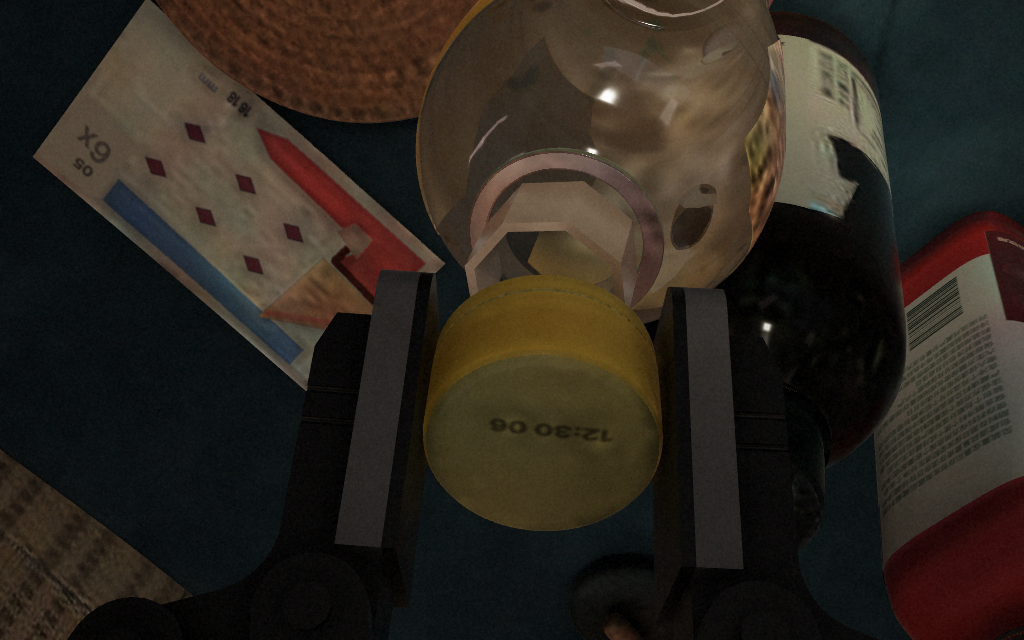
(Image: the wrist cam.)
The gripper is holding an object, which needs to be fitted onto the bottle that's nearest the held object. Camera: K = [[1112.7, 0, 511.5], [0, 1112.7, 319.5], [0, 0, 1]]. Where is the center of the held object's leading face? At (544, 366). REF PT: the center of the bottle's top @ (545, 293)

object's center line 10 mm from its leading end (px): (542, 413)
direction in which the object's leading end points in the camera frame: [0.05, -0.57, 0.82]
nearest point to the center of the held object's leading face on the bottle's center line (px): (524, 352)
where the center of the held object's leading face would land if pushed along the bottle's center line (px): (564, 306)
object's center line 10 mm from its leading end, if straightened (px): (530, 410)

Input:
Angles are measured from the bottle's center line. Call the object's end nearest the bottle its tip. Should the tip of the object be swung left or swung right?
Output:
It should be swung right.

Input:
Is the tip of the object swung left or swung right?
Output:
It's swung left.

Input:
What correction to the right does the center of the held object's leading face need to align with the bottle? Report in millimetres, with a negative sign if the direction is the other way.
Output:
-3.3

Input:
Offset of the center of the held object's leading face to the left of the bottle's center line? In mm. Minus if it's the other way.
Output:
-3.3

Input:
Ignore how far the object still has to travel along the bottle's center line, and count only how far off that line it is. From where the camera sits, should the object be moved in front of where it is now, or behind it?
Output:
in front
